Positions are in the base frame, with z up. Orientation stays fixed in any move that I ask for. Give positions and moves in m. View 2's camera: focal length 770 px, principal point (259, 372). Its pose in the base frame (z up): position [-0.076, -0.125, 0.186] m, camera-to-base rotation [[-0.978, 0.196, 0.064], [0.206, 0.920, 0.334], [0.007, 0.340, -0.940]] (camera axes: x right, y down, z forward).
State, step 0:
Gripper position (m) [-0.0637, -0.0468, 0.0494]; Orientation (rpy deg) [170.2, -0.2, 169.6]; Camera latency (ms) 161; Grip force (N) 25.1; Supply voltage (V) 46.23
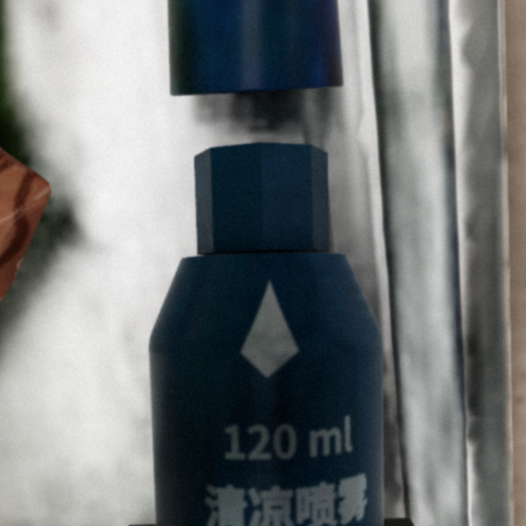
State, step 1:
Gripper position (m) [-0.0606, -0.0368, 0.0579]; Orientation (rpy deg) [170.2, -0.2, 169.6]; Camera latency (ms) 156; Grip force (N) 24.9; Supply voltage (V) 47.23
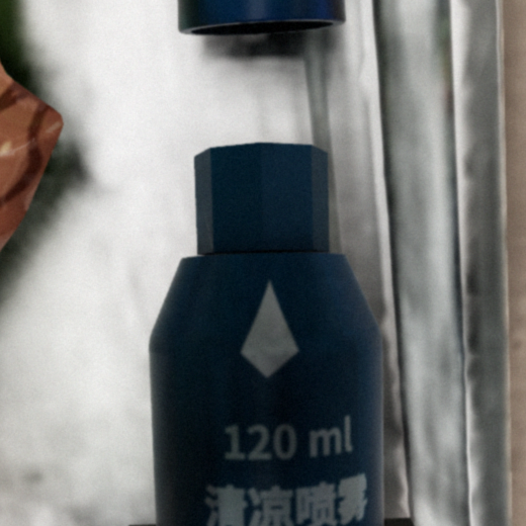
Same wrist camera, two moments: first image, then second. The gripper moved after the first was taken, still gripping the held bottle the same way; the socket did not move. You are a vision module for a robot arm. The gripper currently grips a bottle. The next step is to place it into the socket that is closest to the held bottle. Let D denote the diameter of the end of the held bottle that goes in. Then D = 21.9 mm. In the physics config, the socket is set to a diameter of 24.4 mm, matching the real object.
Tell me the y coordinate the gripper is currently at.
-0.0368
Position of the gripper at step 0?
[-0.0637, -0.0468, 0.0494]
